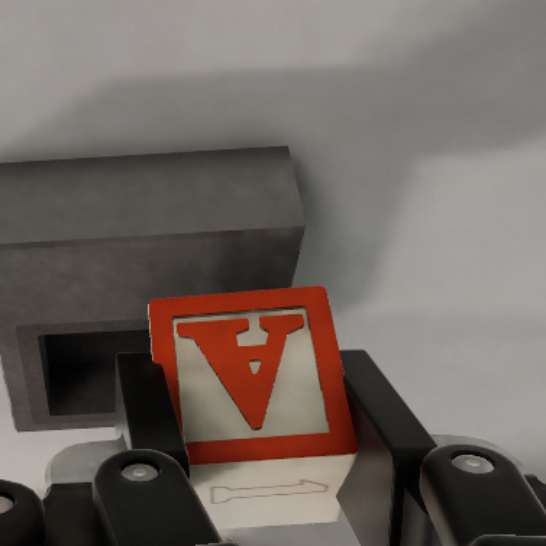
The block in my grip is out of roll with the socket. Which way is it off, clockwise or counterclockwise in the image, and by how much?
Counterclockwise, by 4°.

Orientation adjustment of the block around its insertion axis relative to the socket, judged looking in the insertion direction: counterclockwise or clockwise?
clockwise

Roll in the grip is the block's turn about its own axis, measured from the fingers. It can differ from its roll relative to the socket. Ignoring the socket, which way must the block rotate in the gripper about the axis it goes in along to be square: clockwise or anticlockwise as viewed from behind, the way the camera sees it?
clockwise

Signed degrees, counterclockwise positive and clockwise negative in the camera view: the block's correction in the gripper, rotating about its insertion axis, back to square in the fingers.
-7°

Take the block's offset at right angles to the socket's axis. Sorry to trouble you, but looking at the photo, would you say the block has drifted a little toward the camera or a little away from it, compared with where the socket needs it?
toward

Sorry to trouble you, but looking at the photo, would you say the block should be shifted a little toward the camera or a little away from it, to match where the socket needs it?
away

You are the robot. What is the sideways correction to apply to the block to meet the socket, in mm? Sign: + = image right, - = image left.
-21.0 mm

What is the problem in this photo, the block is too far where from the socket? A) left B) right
B

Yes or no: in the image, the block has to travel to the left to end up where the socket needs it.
Yes
